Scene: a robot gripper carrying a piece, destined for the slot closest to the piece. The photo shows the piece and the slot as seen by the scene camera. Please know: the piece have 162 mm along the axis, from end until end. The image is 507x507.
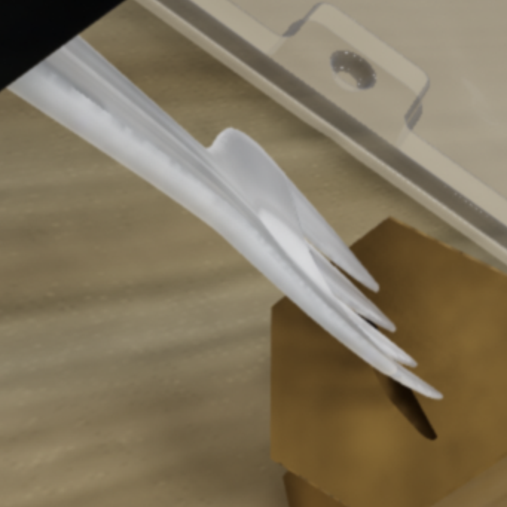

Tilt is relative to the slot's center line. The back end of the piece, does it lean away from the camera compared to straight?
No

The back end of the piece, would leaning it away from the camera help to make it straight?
Yes

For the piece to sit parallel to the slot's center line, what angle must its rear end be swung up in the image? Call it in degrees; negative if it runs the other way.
-6

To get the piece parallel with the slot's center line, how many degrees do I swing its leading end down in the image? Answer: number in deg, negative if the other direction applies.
-6

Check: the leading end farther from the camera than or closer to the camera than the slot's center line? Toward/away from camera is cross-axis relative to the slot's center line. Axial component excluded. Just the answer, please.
Closer

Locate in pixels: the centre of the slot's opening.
x=387, y=371

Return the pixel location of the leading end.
x=405, y=344

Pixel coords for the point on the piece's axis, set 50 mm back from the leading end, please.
x=284, y=245

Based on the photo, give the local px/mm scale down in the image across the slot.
7.4

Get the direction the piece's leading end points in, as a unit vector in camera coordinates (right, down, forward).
[0.25, 0.14, 0.96]

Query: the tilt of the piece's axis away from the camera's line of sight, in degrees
18°

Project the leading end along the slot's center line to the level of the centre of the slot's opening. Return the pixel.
x=416, y=348
